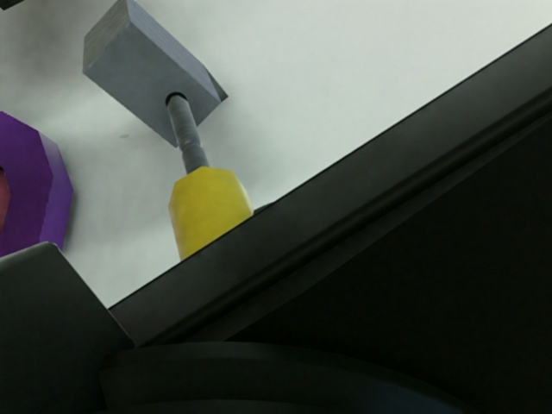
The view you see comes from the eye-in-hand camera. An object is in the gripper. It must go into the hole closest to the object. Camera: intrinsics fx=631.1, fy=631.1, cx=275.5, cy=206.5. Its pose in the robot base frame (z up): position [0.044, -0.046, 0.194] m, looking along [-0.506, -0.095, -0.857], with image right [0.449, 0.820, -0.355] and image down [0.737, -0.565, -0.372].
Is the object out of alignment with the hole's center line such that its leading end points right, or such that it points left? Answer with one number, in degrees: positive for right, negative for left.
0
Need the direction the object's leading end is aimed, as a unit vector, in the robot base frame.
[-0.94, 0.05, -0.33]
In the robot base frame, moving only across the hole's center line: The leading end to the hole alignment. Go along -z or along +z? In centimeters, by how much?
-z, 0.63 cm
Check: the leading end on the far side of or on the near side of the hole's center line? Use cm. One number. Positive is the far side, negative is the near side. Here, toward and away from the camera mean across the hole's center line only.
-0.75
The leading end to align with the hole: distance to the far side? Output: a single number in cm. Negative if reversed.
0.75
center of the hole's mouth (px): [176, 102]
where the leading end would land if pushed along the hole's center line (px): [169, 80]
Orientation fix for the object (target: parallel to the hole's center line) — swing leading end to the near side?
no
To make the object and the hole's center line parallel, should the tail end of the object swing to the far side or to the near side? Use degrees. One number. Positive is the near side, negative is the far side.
8
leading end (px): [176, 100]
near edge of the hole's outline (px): [173, 92]
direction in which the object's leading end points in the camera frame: [-0.27, -0.60, 0.75]
